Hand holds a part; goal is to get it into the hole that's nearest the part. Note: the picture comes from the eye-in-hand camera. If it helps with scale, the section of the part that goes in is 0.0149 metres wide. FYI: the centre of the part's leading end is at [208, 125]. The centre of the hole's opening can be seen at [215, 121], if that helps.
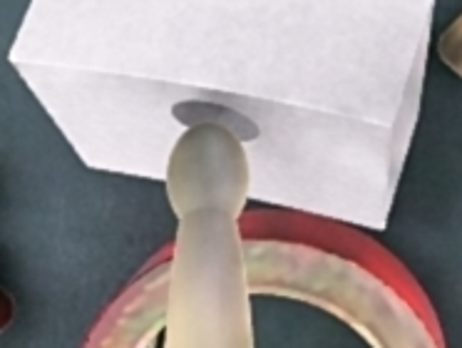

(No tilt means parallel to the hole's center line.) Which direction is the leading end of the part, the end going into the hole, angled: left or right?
left
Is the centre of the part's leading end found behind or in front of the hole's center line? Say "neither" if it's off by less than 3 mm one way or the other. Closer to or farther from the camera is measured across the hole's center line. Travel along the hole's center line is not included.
In front
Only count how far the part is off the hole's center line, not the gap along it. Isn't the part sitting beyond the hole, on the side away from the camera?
No
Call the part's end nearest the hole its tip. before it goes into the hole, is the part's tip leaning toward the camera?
no
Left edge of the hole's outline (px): [171, 108]
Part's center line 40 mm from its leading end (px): [208, 317]
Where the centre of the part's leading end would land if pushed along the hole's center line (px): [216, 101]
